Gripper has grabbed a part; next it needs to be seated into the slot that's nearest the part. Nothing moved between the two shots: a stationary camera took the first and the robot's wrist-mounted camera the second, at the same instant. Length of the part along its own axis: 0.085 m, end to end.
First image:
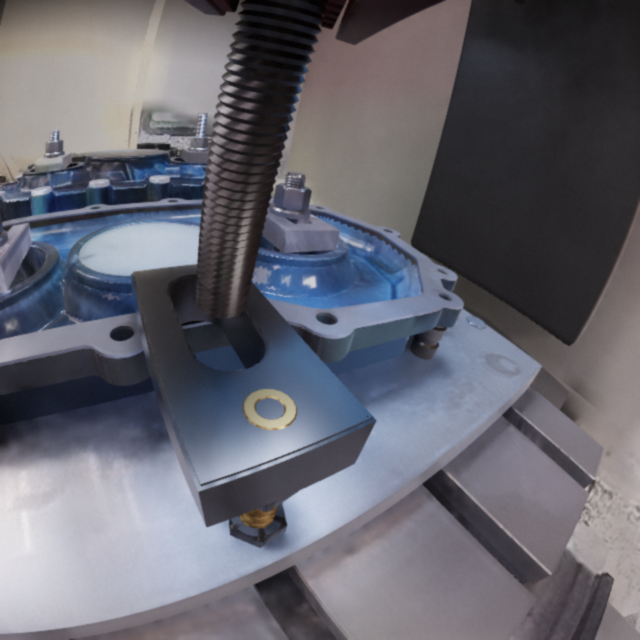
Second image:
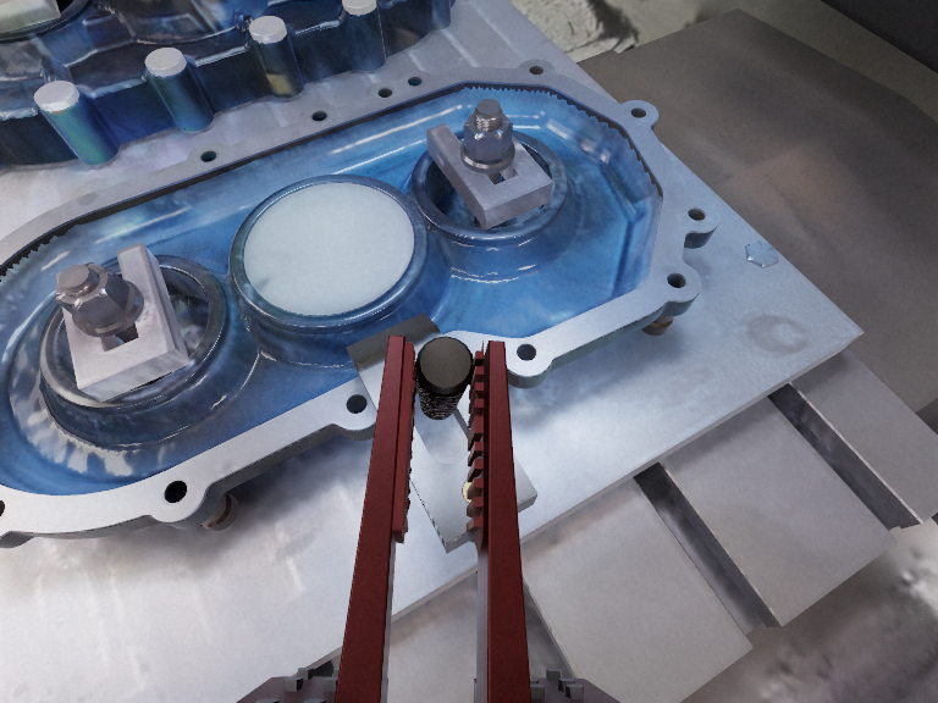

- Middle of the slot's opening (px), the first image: (211, 313)
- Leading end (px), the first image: (221, 298)
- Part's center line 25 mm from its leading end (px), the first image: (231, 224)
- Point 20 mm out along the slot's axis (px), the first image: (214, 247)
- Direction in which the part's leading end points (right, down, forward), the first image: [-0.30, 0.63, 0.72]
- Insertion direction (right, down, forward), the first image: [-0.19, 0.83, 0.52]
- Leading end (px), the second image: (438, 401)
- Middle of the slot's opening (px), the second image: (432, 410)
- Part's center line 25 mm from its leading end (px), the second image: (439, 393)
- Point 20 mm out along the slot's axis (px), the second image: (428, 389)
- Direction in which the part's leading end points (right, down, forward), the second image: [-0.08, 0.21, 0.98]
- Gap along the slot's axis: 0.45 cm
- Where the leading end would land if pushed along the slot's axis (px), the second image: (438, 406)
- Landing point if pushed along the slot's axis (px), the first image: (221, 311)
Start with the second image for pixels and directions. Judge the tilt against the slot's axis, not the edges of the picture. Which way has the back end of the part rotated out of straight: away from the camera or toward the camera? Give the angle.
Toward the camera, 17°
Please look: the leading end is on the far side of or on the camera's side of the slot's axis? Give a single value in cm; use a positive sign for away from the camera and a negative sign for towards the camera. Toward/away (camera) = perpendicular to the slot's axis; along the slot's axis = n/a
0.12
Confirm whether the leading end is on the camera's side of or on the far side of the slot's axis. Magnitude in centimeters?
0.12 cm to the far side
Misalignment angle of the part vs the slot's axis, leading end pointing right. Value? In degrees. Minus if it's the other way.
-2
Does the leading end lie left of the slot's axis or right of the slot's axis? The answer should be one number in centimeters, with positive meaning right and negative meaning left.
0.28
